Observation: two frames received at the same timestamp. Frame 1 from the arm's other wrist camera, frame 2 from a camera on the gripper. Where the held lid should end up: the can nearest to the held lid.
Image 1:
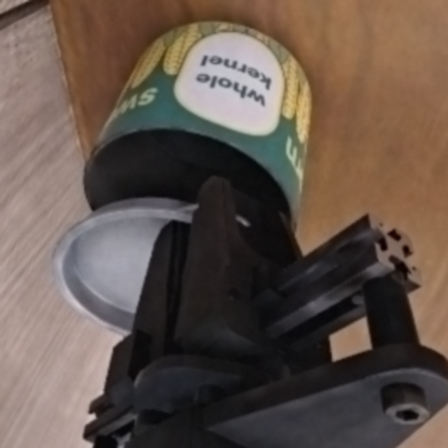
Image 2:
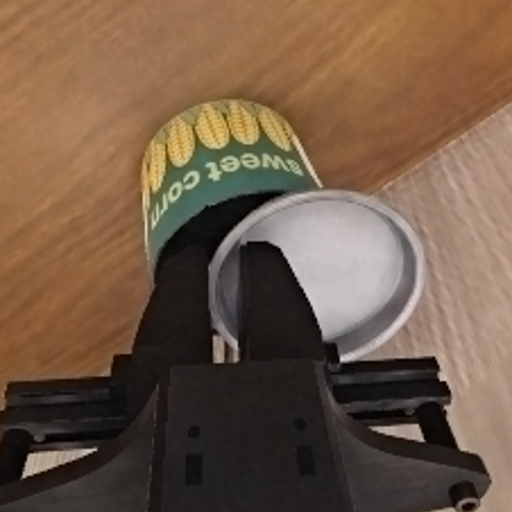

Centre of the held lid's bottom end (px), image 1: (161, 263)
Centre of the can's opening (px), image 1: (183, 208)
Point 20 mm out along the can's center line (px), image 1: (167, 261)
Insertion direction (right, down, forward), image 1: [0.32, -0.68, 0.66]
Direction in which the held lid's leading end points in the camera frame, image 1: [0.16, -0.66, 0.74]
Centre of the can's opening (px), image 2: (251, 266)
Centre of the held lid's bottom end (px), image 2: (312, 268)
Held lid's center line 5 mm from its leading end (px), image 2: (316, 279)
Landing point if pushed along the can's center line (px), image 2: (303, 246)
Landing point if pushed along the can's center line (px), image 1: (168, 240)

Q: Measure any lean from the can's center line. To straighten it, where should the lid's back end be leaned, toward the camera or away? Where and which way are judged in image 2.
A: It should be leaned away from the camera.

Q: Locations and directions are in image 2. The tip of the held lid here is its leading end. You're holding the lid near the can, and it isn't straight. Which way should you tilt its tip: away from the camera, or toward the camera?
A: toward

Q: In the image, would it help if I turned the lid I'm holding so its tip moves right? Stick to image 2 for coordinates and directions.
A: No

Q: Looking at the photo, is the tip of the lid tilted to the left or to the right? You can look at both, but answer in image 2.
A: To the right.

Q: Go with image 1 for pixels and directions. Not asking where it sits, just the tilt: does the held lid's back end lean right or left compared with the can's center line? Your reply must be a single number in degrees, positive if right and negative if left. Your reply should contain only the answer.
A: 9

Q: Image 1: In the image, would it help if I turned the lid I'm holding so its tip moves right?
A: Yes
